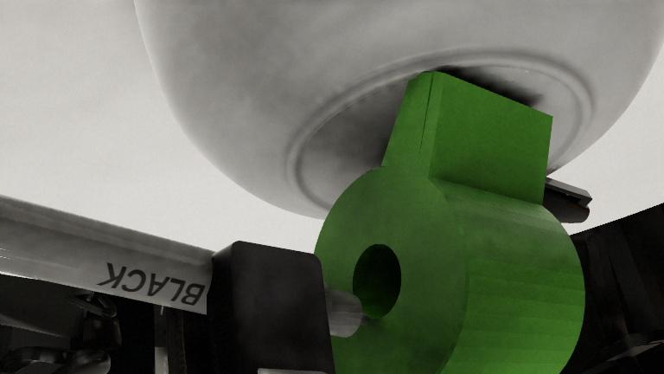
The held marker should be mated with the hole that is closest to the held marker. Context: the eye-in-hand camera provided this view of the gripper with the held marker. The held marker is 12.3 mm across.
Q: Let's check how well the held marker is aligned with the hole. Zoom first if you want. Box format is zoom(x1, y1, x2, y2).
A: zoom(270, 184, 460, 374)
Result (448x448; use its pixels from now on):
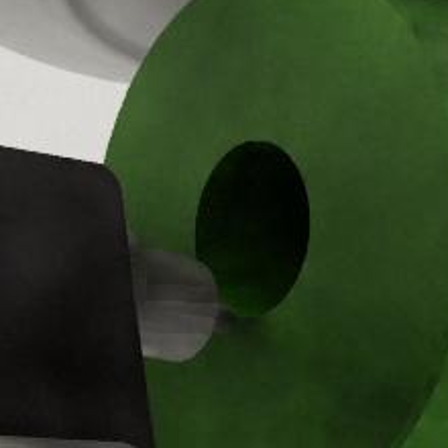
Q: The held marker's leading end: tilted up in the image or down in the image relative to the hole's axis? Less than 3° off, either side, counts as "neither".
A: Down
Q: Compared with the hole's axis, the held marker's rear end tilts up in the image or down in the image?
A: Up
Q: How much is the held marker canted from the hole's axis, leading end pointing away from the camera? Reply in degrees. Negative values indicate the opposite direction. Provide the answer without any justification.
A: +4.5
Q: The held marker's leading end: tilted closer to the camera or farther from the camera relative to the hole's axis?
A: Farther
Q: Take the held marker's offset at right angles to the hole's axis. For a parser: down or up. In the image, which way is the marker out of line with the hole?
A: down
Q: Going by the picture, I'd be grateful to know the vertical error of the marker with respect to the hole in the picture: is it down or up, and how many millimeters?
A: Down, 9.0 mm
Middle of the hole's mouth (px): [249, 227]
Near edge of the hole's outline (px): [309, 231]
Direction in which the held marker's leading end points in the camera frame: [0.73, 0.30, 0.61]
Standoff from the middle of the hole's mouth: 0.8 mm
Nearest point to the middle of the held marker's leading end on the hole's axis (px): [243, 227]
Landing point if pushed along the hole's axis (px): [237, 321]
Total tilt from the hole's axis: 8.2°
